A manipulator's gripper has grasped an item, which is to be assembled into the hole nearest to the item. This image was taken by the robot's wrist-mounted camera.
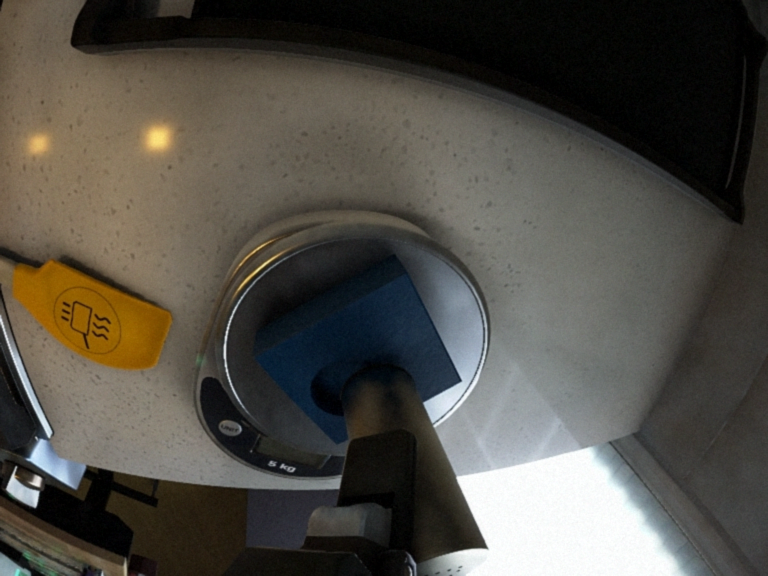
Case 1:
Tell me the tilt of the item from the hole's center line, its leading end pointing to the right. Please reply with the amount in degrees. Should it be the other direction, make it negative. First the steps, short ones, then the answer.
Leading end at (378, 393)
50 mm back along its center line: (408, 489)
If it were straight, that would be at (408, 490)
The difference has a component of 0.5 px to the right
At about 3.07 px/mm, that's 0.5 / 3.07 = 0.2 mm
Its back end leans asin(0.2 / 50) = 0° that way
Final answer: 0

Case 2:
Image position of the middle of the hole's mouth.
(349, 389)

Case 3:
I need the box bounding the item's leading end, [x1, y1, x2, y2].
[340, 363, 414, 420]

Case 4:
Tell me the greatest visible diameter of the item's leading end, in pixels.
76 px

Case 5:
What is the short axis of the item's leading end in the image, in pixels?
55 px

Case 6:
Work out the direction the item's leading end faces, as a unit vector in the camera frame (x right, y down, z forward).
[-0.21, -0.41, 0.89]

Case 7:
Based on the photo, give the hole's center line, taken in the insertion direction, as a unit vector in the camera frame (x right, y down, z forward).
[-0.21, -0.42, 0.88]

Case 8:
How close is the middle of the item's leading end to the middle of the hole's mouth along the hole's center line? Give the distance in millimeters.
8.5 mm

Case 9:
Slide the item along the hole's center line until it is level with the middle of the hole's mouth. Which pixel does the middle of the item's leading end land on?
(374, 381)
